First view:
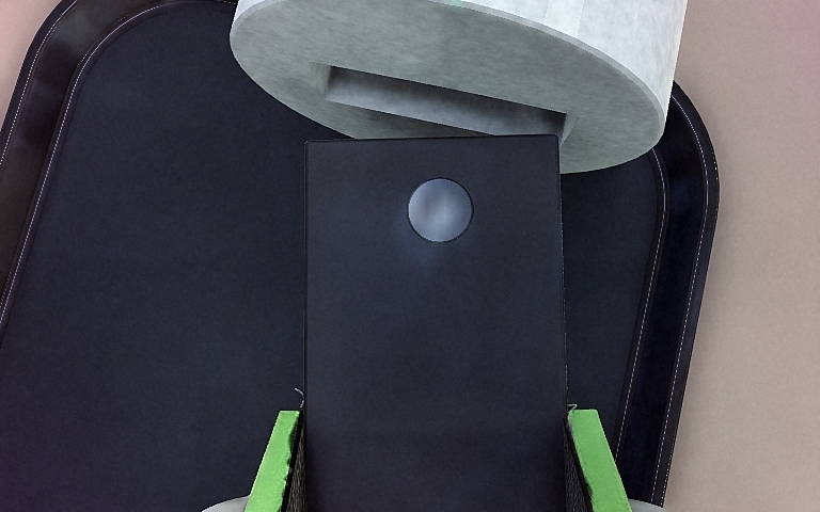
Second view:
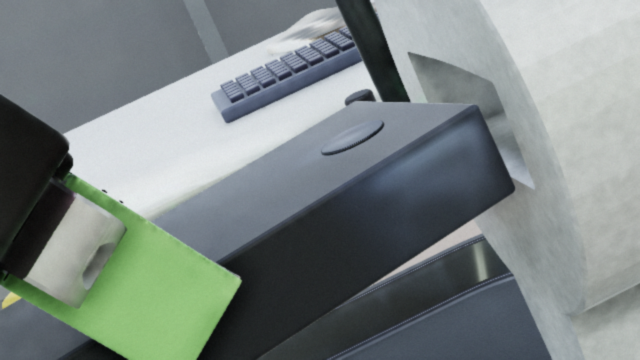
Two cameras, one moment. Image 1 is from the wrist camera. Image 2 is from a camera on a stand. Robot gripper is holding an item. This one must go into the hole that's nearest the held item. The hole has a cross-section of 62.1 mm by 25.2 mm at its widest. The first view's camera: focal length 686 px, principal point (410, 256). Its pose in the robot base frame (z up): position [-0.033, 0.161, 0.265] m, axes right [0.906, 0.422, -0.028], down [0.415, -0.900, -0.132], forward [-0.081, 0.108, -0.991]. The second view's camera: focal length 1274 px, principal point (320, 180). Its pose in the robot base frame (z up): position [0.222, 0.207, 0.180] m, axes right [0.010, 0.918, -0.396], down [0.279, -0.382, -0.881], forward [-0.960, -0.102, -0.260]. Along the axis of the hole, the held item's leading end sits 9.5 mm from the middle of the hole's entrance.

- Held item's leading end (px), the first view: (431, 147)
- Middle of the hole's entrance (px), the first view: (441, 106)
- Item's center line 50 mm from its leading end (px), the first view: (435, 356)
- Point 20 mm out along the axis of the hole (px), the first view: (423, 186)
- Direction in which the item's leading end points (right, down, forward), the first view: [-0.02, -0.99, 0.10]
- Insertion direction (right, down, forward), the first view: [0.22, -0.97, 0.12]
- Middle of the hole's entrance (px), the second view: (464, 112)
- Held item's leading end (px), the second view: (430, 141)
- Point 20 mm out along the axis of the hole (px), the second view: (384, 151)
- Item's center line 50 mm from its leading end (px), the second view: (245, 256)
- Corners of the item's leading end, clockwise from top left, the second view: (355, 99), (479, 102), (519, 191), (391, 173)
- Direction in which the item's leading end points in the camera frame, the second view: [0.81, -0.49, 0.32]
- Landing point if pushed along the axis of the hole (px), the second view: (468, 123)
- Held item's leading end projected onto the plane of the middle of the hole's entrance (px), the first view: (439, 110)

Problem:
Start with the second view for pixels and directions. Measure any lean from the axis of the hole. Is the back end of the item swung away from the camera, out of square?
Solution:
No

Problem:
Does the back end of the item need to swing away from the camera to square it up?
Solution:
Yes

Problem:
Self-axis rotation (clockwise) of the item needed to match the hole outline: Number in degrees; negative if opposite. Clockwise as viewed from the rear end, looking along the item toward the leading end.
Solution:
1

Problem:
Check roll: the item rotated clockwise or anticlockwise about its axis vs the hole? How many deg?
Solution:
Anticlockwise, 1°

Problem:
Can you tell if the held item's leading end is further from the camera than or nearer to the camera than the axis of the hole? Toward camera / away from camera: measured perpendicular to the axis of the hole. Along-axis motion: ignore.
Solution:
Further

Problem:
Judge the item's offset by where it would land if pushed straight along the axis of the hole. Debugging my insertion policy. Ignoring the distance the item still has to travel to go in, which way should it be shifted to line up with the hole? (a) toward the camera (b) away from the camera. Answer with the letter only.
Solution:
a

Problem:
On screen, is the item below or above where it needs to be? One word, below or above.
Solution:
below

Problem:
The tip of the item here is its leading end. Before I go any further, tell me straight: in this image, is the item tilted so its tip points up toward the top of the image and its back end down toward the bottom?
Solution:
Yes

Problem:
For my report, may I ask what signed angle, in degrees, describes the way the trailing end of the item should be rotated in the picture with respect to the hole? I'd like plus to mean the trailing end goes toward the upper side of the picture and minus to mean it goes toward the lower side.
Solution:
+5°

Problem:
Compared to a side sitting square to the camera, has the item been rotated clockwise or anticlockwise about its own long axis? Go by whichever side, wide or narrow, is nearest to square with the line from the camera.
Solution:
Clockwise
